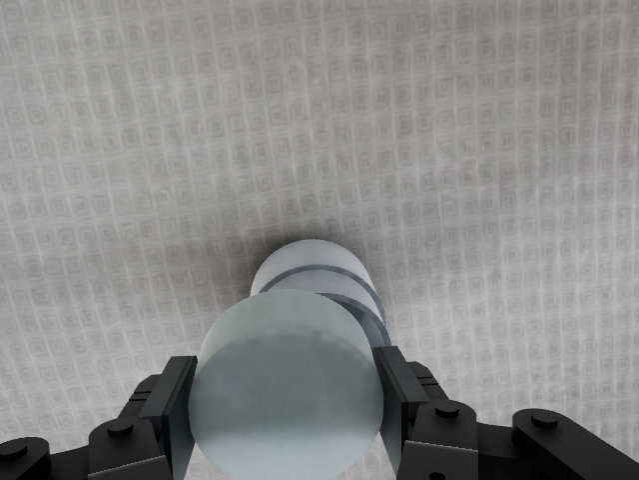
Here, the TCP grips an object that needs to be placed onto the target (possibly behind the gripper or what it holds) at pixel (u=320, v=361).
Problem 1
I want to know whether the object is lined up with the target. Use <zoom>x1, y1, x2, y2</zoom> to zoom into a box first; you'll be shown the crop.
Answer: <zoom>100, 140, 440, 480</zoom>
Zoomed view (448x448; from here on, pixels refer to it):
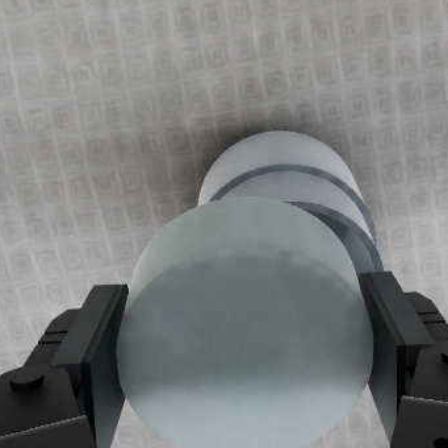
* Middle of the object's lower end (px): (245, 298)
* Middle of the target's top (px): (290, 291)
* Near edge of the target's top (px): (284, 201)
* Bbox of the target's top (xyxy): [195, 202, 383, 373]
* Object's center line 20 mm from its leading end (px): (246, 355)
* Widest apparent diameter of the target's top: 193 px
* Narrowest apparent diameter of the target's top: 169 px
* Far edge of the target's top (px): (295, 374)
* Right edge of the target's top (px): (385, 283)
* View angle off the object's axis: 34°
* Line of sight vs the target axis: 29°
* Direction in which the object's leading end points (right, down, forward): [-0.07, -0.35, 0.93]
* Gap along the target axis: 2.9 mm
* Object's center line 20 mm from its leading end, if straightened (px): (245, 348)
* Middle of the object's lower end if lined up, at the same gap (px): (291, 297)
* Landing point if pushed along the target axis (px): (245, 291)
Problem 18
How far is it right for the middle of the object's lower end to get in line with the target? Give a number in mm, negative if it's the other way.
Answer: 10.5
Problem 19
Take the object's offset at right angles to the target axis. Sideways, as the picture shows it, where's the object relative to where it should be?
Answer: Too far left
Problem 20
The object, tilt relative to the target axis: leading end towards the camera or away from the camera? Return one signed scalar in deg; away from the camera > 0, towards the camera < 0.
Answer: -5
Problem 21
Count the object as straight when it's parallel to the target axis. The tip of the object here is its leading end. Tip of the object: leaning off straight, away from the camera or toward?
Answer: Toward
